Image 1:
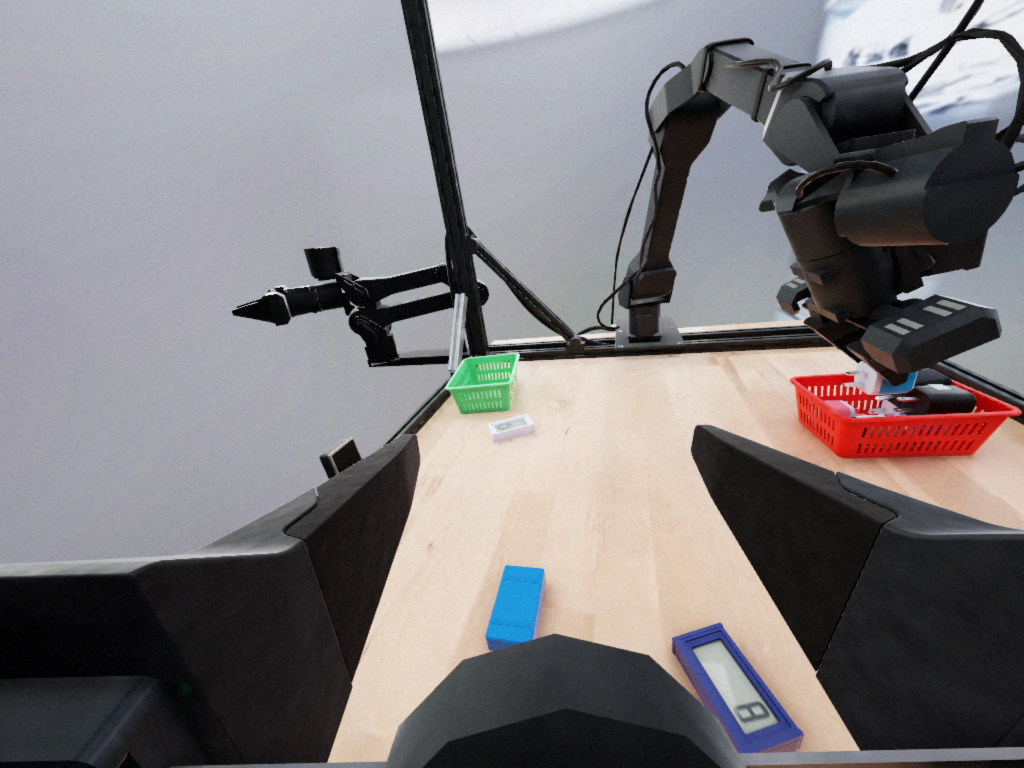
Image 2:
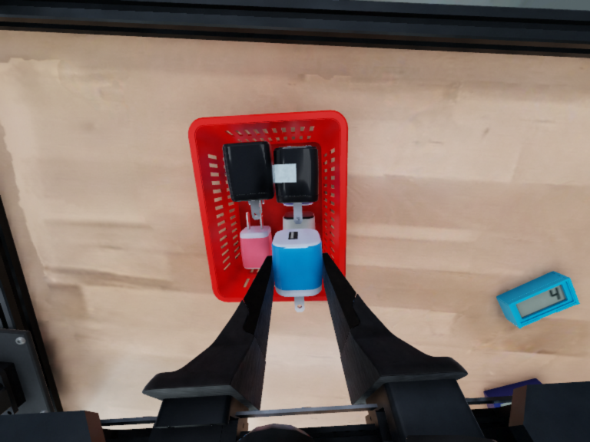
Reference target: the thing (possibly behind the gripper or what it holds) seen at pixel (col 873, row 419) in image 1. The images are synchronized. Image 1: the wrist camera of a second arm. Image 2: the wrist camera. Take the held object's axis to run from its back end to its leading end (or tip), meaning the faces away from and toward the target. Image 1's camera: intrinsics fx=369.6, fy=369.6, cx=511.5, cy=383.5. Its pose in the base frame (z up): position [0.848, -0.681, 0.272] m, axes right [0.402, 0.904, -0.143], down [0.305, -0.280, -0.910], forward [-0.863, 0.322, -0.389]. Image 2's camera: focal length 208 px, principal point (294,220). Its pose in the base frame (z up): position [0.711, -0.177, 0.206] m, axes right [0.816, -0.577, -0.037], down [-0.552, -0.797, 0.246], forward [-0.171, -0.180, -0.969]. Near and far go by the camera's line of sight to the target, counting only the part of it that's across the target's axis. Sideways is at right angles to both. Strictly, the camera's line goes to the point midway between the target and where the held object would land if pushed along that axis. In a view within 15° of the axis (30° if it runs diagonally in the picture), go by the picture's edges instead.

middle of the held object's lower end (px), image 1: (881,390)
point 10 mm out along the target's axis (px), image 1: (875,410)
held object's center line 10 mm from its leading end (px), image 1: (883,381)
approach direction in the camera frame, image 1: [0.14, 0.91, 0.39]
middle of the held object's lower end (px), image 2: (297,250)
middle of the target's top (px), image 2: (299,235)
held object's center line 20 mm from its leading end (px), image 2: (297,263)
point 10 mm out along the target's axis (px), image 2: (298,239)
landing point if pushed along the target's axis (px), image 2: (298,235)
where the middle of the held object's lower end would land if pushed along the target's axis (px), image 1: (873,419)
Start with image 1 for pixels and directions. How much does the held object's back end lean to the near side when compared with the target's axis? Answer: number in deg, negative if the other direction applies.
3
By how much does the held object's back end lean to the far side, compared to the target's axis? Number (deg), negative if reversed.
-3
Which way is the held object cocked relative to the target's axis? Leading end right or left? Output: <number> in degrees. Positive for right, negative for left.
2
